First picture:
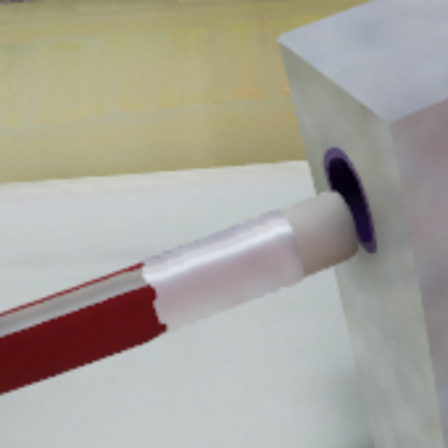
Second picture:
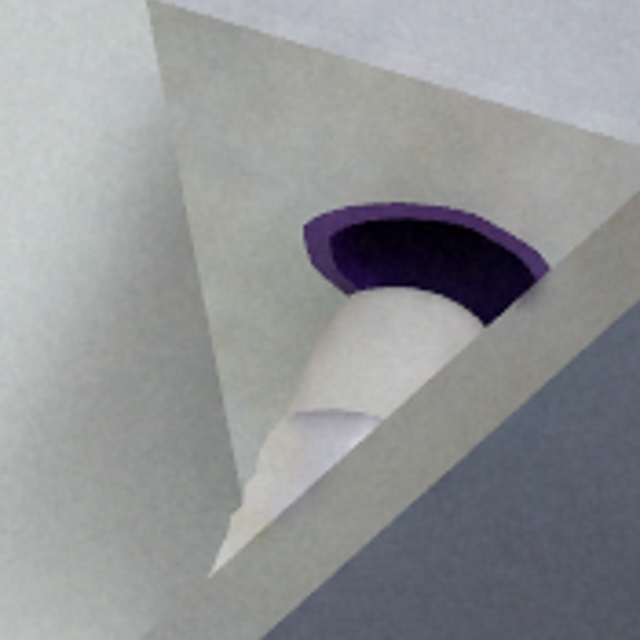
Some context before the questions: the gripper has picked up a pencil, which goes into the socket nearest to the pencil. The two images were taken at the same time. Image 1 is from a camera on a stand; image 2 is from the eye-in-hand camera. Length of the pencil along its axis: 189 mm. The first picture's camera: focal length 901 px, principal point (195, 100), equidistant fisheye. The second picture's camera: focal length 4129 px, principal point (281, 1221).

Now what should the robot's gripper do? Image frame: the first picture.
Shift the pencil 1.7 mm up in the image and 2.0 mm closer to the camera. Then guide it straight in.
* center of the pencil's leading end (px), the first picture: (345, 219)
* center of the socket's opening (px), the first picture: (349, 197)
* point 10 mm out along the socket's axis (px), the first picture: (247, 239)
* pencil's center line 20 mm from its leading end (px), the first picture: (140, 298)
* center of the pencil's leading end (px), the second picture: (426, 329)
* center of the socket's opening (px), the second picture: (446, 285)
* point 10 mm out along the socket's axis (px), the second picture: (343, 521)
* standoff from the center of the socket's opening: 0.6 mm
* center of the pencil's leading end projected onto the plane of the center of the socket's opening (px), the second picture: (432, 316)
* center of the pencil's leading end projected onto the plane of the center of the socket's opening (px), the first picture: (351, 217)
